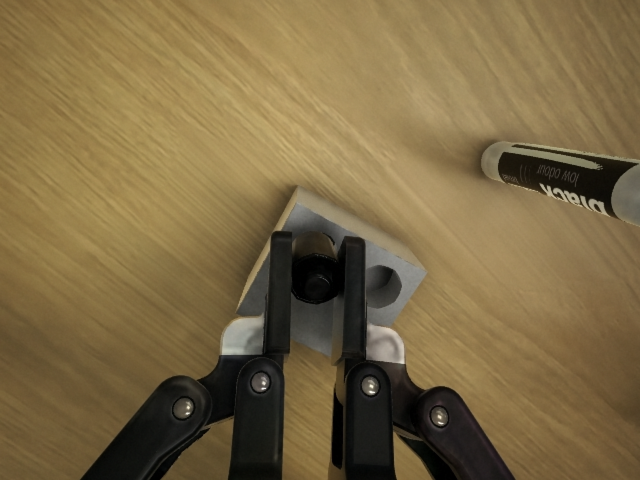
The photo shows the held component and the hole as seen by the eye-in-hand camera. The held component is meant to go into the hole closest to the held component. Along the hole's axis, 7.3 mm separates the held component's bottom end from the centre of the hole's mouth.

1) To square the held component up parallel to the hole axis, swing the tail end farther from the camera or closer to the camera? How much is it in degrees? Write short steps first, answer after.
Leading end at (312, 250)
20 mm back along its center line: (315, 276)
If it were straight, that would be at (313, 271)
The difference has a component of 5.3 px farther from the camera
At about 2.87 px/mm, that's 5.3 / 2.87 = 1.8 mm
Its tail end leans asin(1.8 / 20) = 5° that way, so its leading end points closer to the camera
Final answer: 5° closer

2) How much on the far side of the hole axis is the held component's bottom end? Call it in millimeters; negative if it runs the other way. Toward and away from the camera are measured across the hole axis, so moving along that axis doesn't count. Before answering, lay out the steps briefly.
Leading end at (312, 250), hole at (314, 254)
Gap along the axis ≈ 7.3 mm
Pushed straight in, it lands at (311, 244)
Its miss has a component of 9.7 px closer to the camera
Scale that way ≈ 2.42 px/mm
Offset = 9.7 / 2.42 = 4.0 mm
Final answer: -4.0

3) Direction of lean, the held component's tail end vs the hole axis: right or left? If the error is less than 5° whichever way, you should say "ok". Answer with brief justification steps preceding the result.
Leading end at (312, 250)
20 mm back along its center line: (315, 276)
If it were straight, that would be at (313, 271)
The difference has a component of 2.0 px right
At about 3.1 px/mm, that's 2.0 / 3.1 = 0.6 mm
Its tail end leans asin(0.6 / 20) = 2° that way, so its leading end points left
Final answer: ok

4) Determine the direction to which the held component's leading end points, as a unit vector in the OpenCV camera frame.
[-0.07, -0.39, 0.92]

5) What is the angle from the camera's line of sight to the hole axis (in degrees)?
20
